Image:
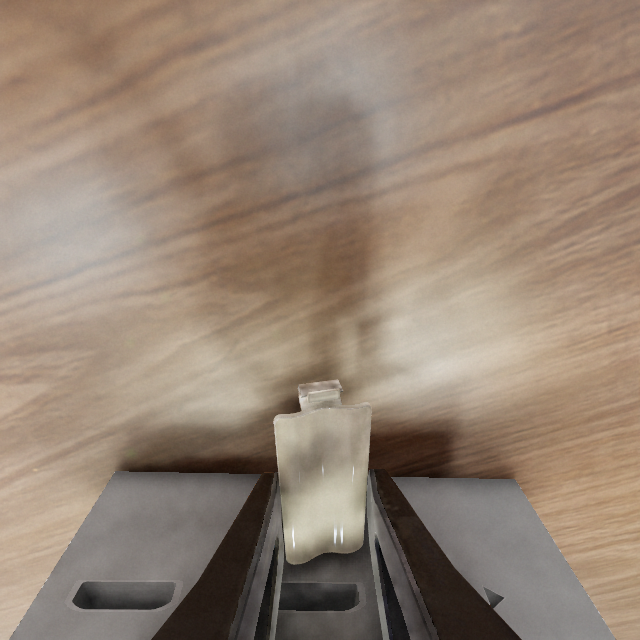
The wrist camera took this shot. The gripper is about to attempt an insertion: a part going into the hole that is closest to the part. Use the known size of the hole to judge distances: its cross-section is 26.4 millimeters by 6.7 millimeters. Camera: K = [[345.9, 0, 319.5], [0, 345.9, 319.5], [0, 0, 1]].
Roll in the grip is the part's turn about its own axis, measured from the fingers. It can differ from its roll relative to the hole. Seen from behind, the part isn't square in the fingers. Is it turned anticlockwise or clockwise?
anticlockwise

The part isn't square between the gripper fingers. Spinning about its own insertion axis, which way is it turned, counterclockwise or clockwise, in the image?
counterclockwise

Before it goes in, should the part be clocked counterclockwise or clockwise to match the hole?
clockwise

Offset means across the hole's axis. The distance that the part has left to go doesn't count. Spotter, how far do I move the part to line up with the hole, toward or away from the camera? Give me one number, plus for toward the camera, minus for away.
+10 mm

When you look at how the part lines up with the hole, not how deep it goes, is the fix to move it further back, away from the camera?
No

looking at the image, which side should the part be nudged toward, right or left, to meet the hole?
left

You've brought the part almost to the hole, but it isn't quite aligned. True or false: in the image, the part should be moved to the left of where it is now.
True

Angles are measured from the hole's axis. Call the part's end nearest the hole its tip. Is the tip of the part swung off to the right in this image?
Yes.

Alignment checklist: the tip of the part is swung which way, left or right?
right

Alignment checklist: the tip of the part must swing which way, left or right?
left
